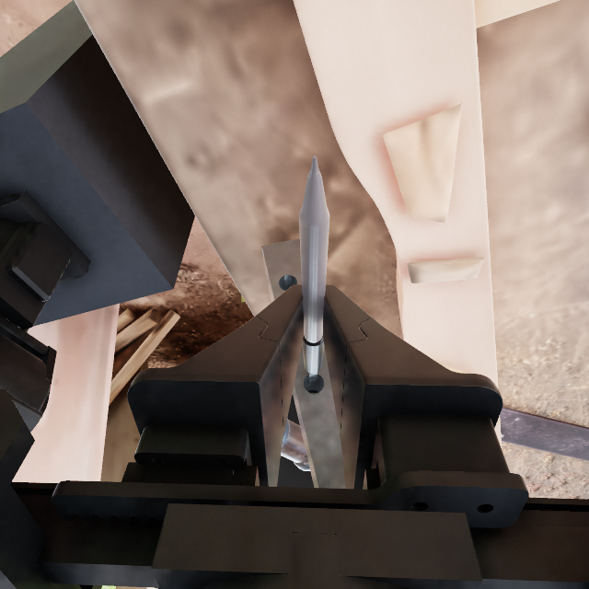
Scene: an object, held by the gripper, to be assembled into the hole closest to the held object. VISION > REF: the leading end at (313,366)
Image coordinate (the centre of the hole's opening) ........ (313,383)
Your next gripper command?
Tilt the object's back end 3.2° farther from the camera, pivoting on its leading end. Shift the object 1 mm right and 6 mm closer to the camera. Then push it straight in.
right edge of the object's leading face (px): (321,366)
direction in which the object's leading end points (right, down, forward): [0.03, 0.44, 0.90]
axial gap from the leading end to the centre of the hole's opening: 8 mm
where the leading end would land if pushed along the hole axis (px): (312,372)
